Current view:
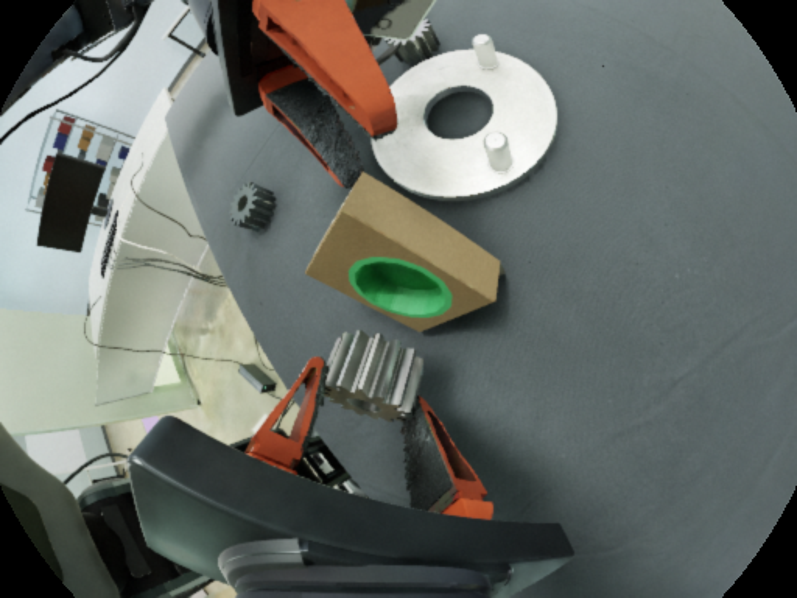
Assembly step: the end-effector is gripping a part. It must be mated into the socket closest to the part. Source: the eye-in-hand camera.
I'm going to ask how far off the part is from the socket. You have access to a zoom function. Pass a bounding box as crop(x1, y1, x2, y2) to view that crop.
crop(280, 210, 500, 430)
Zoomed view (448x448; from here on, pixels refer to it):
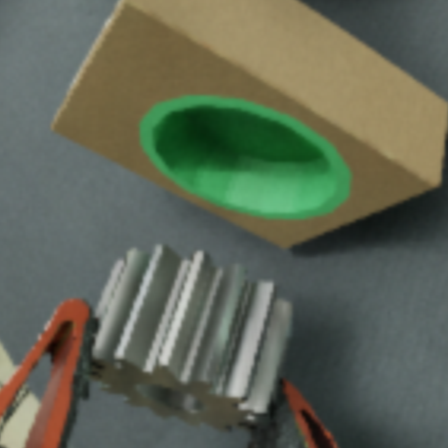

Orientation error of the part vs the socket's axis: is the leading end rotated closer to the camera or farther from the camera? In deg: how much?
Farther, 8 degrees

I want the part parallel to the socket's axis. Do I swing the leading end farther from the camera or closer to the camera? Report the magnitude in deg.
Closer, 8 degrees

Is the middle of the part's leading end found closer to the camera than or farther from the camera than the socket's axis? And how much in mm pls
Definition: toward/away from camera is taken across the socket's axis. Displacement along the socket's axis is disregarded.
Farther, 11.0 mm

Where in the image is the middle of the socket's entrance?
[242, 165]

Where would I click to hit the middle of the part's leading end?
[204, 296]

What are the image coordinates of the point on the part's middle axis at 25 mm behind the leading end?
[171, 397]

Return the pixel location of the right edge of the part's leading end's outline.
[292, 323]

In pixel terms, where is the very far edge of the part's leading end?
[193, 327]

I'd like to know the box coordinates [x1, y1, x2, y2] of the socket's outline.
[153, 105, 335, 212]

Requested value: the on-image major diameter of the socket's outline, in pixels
189 px

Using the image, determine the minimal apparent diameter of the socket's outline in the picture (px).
93 px

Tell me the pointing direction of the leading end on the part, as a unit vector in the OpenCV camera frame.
[0.25, -0.78, 0.58]

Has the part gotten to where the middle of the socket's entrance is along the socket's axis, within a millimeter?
No

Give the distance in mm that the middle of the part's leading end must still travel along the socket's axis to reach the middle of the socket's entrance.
29.2 mm

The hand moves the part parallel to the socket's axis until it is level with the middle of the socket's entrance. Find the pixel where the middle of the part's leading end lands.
[239, 186]
